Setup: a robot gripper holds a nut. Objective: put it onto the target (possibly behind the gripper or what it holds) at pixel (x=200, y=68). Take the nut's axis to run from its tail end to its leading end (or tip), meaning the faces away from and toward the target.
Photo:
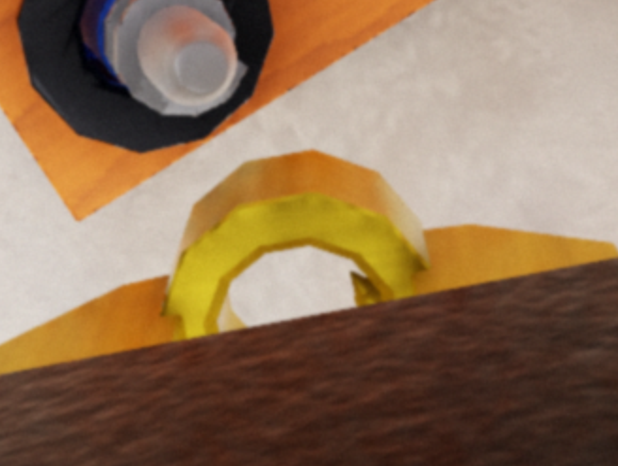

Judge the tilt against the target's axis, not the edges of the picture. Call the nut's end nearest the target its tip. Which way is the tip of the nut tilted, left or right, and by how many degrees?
Right, 16 degrees

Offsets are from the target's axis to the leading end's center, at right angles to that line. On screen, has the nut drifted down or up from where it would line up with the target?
Down

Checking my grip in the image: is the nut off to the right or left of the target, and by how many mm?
Right, 6.9 mm

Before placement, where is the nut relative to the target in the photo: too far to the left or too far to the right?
It's too far to the right.
